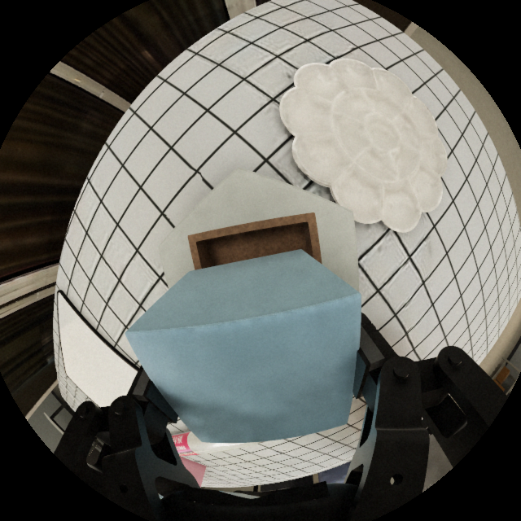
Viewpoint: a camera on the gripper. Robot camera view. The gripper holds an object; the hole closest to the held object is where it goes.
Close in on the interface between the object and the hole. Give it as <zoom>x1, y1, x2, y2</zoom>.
<zoom>100, 190, 420, 510</zoom>
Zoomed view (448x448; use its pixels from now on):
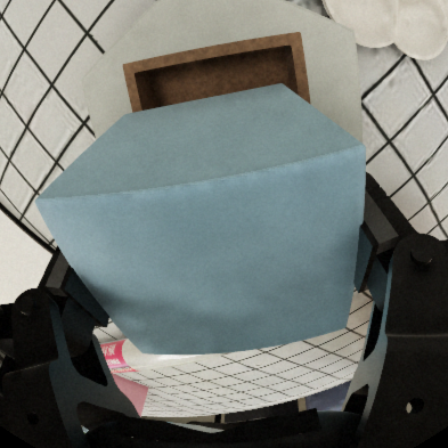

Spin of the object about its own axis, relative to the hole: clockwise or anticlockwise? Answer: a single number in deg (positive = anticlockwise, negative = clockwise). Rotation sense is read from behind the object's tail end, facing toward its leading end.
0.8

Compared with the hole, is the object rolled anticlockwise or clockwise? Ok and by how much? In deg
0.8° anticlockwise

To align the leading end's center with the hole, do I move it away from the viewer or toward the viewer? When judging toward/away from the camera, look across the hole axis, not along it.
toward

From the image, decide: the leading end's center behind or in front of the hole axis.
behind

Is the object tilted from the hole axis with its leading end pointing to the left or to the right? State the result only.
left

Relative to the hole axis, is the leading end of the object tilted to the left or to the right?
left

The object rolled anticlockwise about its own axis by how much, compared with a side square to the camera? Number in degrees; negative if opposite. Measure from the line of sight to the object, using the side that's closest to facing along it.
10.4

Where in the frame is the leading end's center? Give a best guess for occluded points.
x=217, y=171

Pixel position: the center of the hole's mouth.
x=223, y=135

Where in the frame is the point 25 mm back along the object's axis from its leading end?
x=218, y=201

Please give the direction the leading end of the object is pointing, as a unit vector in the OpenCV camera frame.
[-0.03, -0.22, 0.97]

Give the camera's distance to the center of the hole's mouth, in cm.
12.9 cm

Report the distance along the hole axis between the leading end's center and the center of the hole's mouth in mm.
6.8 mm

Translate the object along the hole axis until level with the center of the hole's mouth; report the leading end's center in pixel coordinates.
x=219, y=164
